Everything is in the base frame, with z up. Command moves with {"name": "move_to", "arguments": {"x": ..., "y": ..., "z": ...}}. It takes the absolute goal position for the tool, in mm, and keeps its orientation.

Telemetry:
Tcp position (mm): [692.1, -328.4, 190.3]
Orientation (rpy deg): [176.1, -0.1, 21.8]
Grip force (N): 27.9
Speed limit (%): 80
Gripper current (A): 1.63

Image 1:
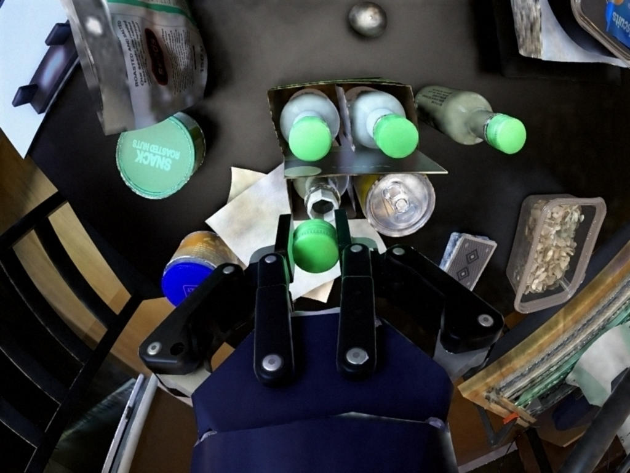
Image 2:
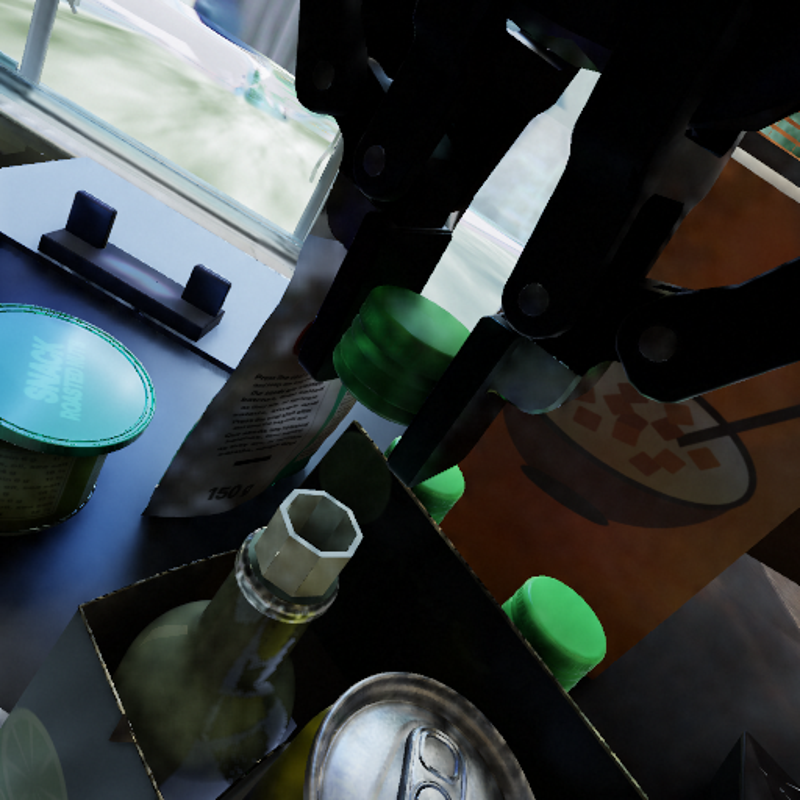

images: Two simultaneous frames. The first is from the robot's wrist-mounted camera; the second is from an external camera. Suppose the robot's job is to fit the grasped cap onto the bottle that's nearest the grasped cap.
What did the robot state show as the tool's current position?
[692.1, -328.4, 190.3]
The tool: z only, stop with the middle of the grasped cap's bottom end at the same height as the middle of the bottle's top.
{"name": "move_to", "arguments": {"x": 692.1, "y": -328.4, "z": 155.3}}
